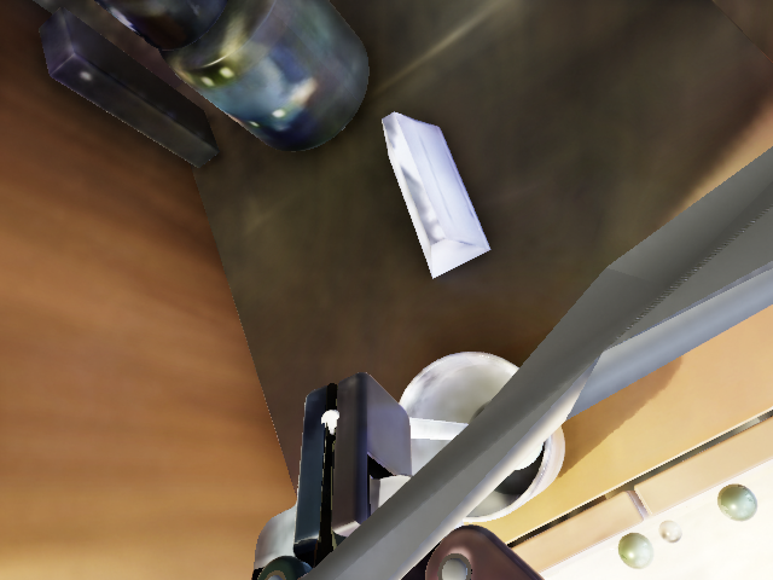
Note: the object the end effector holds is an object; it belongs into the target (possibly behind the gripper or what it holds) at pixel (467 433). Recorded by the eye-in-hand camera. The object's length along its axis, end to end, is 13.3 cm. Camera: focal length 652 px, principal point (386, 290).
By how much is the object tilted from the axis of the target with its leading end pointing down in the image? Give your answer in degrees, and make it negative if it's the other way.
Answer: -3
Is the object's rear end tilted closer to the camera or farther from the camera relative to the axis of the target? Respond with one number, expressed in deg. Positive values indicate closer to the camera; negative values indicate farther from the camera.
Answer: +1
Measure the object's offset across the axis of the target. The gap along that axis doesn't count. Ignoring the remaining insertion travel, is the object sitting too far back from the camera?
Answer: No.
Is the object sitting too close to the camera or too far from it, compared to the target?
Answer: Too close
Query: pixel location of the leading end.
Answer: (510, 435)
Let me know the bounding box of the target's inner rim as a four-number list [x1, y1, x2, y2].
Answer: [396, 355, 545, 516]
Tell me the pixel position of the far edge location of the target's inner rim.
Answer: (398, 416)
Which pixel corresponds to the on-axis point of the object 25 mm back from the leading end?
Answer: (490, 433)
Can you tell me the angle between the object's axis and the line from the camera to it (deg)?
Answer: 16
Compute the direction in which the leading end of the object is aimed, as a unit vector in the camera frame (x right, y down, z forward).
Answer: [0.45, 0.21, 0.87]
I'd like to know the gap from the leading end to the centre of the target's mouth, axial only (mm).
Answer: 3.4
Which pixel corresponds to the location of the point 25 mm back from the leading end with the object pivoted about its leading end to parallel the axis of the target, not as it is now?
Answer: (490, 429)
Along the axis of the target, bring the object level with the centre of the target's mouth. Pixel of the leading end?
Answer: (513, 436)
